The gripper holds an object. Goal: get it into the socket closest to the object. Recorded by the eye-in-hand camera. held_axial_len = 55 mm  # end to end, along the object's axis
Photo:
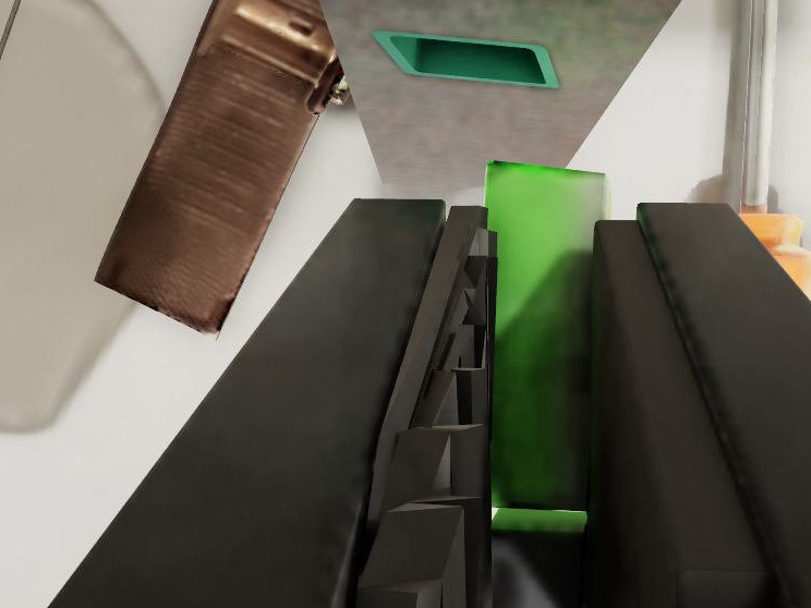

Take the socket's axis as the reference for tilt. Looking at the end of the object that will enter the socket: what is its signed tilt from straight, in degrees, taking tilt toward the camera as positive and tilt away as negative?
-5°
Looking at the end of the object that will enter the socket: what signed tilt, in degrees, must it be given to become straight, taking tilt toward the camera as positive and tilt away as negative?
5°
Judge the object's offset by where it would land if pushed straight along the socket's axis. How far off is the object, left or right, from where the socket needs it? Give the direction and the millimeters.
7 mm right
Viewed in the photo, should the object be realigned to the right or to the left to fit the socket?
Left
